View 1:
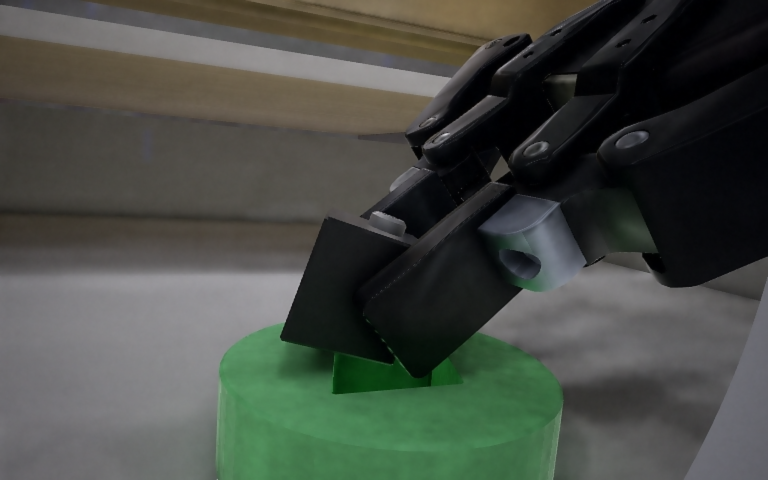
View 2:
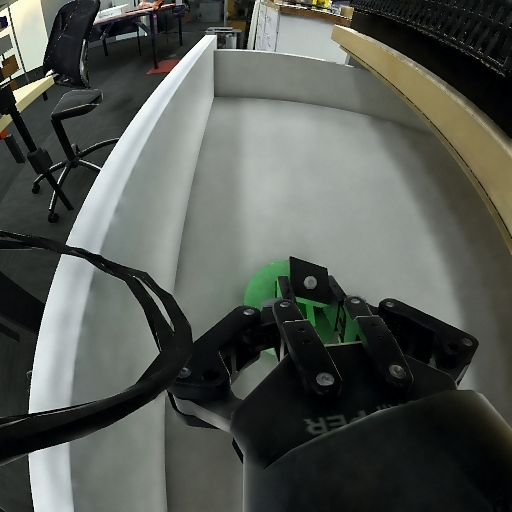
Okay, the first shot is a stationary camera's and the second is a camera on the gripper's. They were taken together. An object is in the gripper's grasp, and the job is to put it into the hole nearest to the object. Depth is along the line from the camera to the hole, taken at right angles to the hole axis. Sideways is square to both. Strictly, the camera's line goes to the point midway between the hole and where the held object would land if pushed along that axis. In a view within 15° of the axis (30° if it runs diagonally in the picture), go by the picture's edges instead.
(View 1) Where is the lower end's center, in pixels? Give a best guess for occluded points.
(336, 333)
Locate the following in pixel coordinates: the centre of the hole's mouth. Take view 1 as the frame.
(391, 361)
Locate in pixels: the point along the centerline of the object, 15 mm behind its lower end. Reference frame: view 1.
(360, 269)
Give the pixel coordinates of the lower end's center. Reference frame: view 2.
(303, 286)
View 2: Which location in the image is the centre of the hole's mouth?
(294, 303)
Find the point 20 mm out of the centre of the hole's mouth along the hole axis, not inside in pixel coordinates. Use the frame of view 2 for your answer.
(301, 292)
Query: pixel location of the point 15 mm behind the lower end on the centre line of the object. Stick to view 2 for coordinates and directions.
(307, 282)
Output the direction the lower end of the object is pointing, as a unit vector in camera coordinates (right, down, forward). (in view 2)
[0.00, 0.26, 0.97]
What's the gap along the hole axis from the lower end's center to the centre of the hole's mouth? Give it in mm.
4.9 mm
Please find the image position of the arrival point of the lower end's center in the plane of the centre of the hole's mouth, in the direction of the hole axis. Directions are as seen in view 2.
(301, 289)
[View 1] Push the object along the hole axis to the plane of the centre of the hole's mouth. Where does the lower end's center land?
(334, 354)
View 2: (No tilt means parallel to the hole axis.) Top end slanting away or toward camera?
toward
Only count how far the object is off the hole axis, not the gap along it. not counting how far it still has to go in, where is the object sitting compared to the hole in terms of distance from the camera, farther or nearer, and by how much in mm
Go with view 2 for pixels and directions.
farther, 12.5 mm
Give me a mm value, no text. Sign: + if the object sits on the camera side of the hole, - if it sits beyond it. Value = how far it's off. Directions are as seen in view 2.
-12.5
